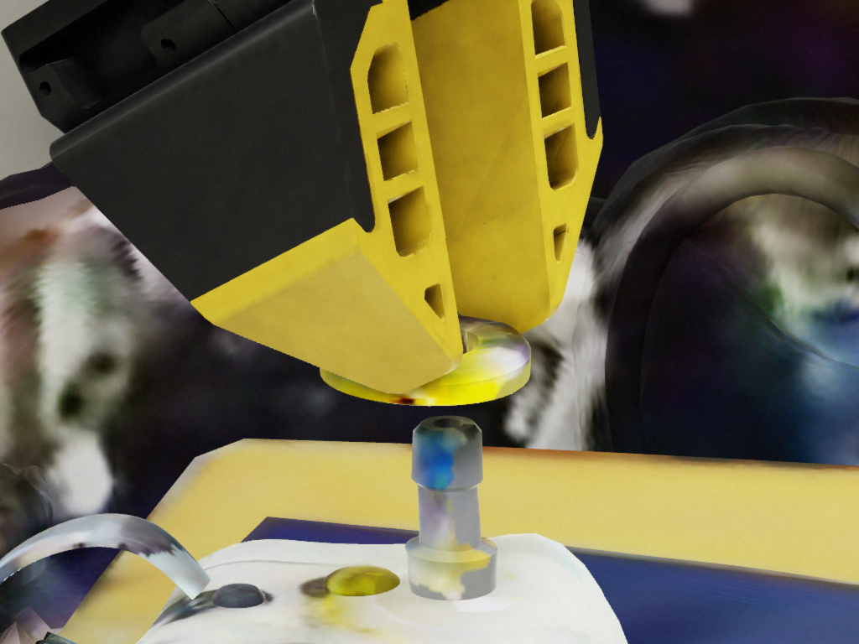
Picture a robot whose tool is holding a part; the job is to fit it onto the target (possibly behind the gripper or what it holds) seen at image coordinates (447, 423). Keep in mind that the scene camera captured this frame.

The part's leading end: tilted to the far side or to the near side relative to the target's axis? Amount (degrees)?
1 deg to the far side
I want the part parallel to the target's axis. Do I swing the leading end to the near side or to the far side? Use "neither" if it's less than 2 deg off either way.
neither
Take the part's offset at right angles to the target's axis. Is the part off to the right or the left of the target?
It's off to the left.
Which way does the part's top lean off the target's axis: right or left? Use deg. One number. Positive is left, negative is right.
-1
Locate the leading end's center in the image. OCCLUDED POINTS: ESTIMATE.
(427, 373)
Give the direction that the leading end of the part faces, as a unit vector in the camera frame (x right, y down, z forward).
[-0.02, 0.96, 0.29]
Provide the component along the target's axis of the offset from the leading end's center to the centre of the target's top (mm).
9.3
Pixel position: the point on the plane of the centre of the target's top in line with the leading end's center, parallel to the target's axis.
(427, 424)
